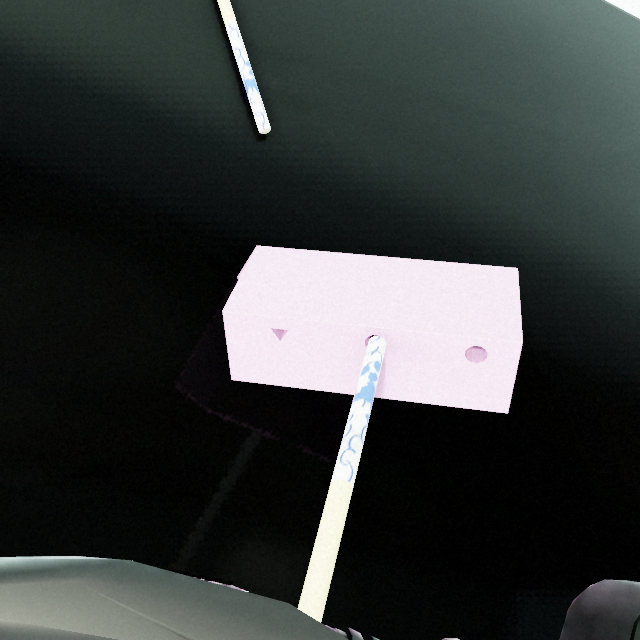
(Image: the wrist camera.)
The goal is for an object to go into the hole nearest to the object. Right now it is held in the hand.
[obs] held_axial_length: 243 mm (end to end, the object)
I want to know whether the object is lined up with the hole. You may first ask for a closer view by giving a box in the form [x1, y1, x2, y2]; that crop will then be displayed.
[330, 290, 430, 390]
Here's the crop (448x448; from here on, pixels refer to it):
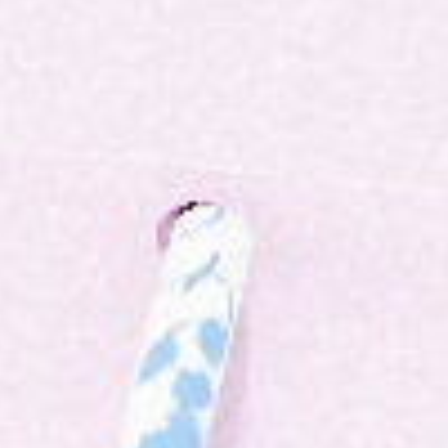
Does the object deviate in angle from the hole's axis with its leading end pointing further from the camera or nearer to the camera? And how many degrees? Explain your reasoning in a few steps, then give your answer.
Leading end at [214, 231]
20 mm back along its center line: [178, 376]
If it were straight, that would be at [184, 377]
The difference has a component of 0.1 px further from the camera
At about 8.76 px/mm, that's 0.1 / 8.76 = 0.0 mm
Its back end leans asin(0.0 / 20) = 0° that way
Answer: 0°
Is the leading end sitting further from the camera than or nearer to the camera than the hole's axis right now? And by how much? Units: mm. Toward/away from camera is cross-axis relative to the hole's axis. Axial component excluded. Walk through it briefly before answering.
Leading end at [214, 231], hole at [204, 240]
Gap along the axis ≈ 1.2 mm
Pushed straight in, it lands at [216, 223]
Its miss has a component of 18.6 px nearer to the camera
Scale that way ≈ 8.54 px/mm
Offset = 18.6 / 8.54 = 2.2 mm
Answer: nearer, 2.2 mm
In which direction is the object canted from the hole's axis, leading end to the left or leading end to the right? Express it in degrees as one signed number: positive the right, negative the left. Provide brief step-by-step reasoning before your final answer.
Leading end at [214, 231]
20 mm back along its center line: [178, 376]
If it were straight, that would be at [184, 377]
The difference has a component of 6.5 px to the left
At about 11.8 px/mm, that's 6.5 / 11.8 = 0.6 mm
Its back end leans asin(0.6 / 20) = 2° that way, so its leading end points to the right
Answer: 2
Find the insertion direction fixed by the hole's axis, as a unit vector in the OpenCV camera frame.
[0.19, -0.59, 0.78]
